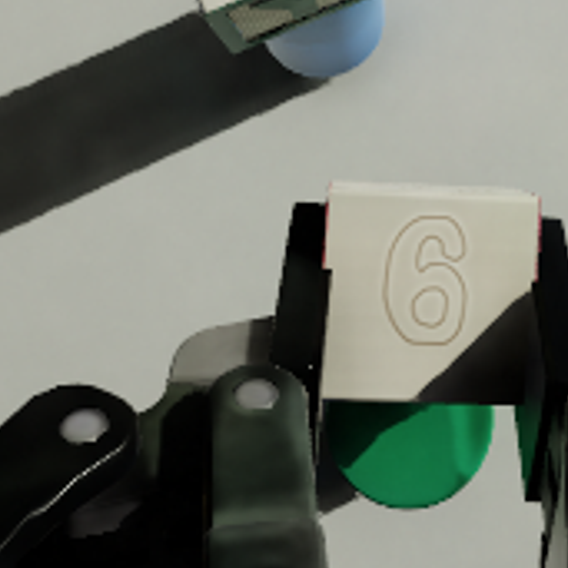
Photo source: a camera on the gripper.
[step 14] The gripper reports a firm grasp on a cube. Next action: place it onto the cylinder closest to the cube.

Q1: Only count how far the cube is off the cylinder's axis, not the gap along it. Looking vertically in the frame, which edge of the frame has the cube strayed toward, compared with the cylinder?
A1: The top edge

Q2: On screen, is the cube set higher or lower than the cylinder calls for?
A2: higher

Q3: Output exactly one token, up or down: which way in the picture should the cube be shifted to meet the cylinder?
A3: down

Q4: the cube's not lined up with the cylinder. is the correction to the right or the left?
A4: to the left

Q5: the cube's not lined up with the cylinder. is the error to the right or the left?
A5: to the right

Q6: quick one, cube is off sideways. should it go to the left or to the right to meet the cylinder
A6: to the left

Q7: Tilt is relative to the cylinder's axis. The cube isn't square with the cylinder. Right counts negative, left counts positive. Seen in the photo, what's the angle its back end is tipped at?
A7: -3.4°

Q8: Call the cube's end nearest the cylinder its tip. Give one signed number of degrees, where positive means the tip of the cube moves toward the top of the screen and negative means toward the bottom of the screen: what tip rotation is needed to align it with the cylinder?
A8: -7.8

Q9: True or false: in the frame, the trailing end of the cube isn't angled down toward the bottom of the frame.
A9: False

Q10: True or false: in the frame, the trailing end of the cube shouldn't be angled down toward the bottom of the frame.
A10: True
